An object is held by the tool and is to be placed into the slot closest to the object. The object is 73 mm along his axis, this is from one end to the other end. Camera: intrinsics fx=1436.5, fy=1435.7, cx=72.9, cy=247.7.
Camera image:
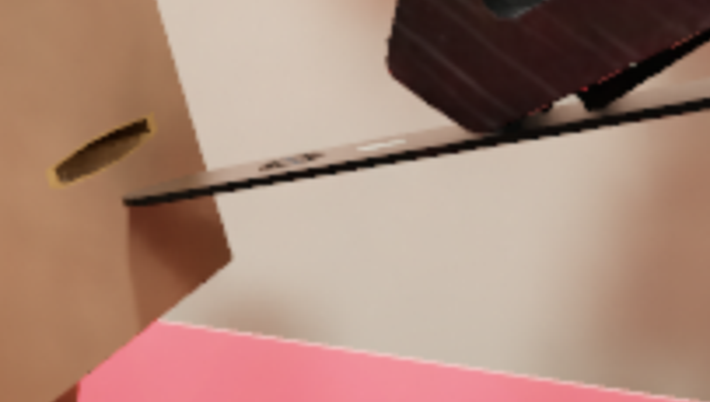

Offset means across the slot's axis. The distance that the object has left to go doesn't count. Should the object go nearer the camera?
Yes
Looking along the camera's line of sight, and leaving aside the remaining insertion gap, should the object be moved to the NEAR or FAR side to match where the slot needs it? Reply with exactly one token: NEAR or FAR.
NEAR
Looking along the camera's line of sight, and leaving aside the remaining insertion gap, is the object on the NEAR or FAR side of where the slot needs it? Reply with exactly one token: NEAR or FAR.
FAR
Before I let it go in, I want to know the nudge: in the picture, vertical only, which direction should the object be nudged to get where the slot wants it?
Up
